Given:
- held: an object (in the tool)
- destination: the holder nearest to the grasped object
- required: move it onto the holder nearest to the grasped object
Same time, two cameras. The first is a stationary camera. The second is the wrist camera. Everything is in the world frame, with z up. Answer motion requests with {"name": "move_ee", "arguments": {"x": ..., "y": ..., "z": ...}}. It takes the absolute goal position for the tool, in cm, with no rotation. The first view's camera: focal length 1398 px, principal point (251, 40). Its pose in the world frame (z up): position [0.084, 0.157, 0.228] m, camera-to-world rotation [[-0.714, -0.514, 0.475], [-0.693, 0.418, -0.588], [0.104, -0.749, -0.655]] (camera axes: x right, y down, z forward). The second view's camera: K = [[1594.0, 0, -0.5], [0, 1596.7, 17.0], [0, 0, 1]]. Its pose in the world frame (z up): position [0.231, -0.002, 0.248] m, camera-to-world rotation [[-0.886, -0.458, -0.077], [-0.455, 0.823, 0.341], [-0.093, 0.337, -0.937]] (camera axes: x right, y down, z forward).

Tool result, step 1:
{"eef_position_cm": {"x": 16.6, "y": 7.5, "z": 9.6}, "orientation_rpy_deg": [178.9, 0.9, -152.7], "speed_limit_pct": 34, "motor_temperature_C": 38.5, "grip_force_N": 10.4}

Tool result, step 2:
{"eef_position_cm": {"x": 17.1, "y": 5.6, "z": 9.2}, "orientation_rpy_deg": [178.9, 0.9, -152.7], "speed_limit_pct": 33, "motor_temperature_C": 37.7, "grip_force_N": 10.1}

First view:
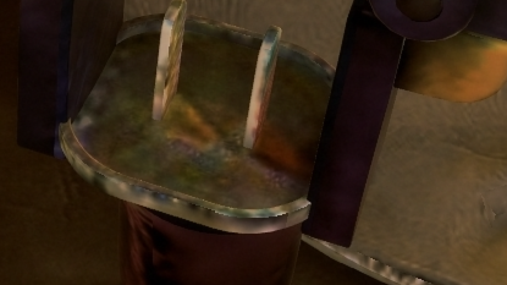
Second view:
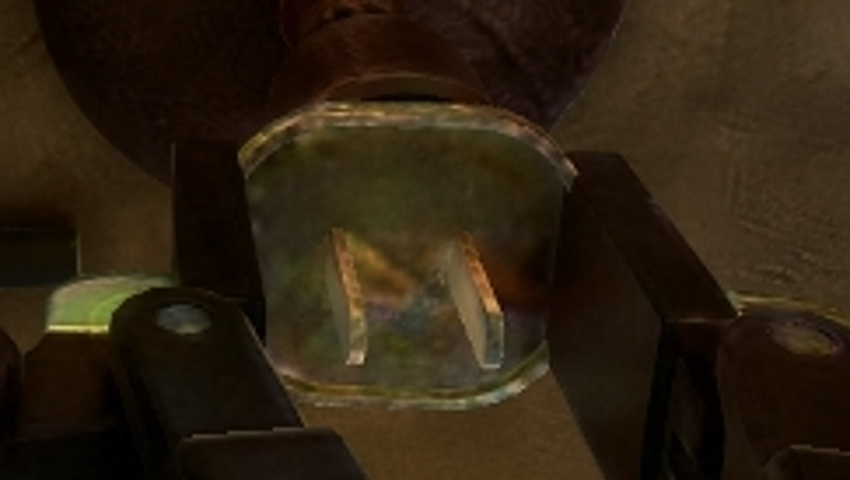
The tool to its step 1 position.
{"name": "move_ee", "arguments": {"x": 16.6, "y": 7.5, "z": 9.6}}
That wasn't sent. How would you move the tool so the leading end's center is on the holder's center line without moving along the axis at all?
{"name": "move_ee", "arguments": {"x": 17.1, "y": 5.3, "z": 9.2}}
